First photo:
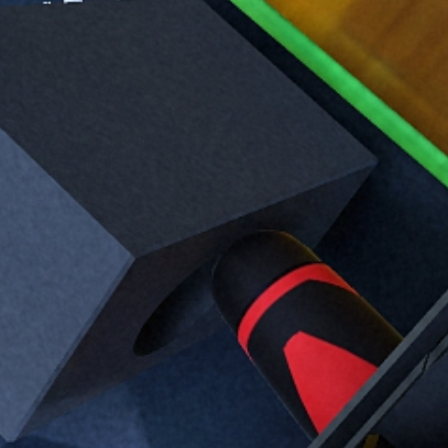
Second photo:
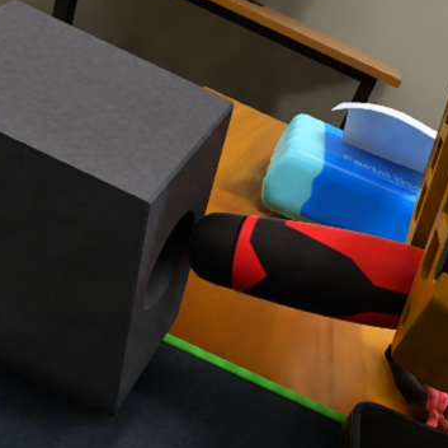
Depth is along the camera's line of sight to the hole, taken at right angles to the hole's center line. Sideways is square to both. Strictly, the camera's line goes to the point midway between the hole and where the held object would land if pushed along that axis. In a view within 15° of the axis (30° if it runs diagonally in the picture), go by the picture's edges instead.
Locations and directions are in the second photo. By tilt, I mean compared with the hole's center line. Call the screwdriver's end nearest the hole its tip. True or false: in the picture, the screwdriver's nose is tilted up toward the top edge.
False

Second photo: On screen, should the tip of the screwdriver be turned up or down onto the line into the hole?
up

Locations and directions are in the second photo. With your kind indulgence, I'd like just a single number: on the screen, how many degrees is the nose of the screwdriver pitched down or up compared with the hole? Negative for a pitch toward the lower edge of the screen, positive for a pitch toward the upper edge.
-12°

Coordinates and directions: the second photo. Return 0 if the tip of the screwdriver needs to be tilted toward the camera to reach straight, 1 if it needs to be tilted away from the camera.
0

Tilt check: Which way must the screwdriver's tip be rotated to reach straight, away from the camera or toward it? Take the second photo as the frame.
The tip must be rotated 8° toward the camera.

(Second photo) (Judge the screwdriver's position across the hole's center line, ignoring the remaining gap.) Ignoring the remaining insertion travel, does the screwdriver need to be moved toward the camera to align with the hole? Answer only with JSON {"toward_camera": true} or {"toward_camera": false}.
{"toward_camera": true}

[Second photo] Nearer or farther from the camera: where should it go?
nearer

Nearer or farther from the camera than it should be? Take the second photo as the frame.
farther

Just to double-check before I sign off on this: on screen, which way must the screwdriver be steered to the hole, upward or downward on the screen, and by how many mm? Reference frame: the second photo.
Downward, 5.9 mm
